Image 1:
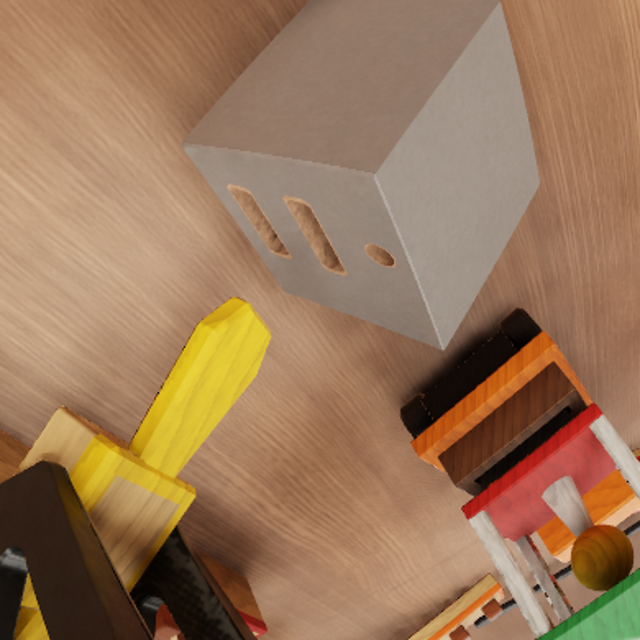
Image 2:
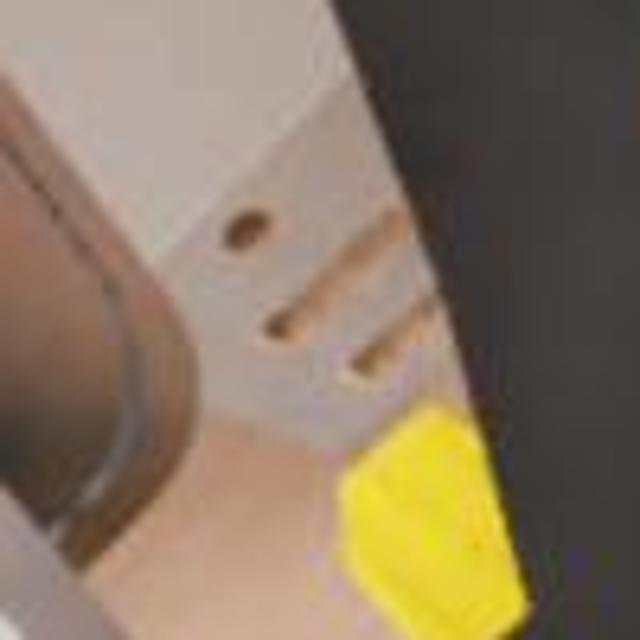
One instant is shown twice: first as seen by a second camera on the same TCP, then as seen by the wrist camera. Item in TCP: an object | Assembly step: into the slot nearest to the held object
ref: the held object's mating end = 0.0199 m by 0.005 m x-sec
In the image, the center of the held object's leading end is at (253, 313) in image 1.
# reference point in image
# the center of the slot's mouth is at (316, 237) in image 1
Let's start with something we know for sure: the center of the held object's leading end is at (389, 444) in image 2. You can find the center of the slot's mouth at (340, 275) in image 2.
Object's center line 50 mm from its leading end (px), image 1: (96, 545)
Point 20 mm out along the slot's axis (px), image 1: (260, 317)
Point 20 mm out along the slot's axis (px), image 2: (418, 416)
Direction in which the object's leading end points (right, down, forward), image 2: [-0.48, -0.67, 0.57]
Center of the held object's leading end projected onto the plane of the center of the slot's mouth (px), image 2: (308, 293)
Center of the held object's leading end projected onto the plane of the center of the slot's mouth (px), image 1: (315, 227)

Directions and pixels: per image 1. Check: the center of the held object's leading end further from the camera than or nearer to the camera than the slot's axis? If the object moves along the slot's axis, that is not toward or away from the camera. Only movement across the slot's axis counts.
Nearer

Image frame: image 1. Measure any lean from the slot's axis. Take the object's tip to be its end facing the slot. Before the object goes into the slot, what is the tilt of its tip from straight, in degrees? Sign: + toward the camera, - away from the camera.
+5°

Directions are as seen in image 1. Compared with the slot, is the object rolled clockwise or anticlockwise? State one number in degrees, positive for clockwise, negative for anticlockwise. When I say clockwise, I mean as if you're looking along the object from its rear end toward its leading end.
+9

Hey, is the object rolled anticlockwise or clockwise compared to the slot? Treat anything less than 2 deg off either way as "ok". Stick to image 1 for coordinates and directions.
Clockwise
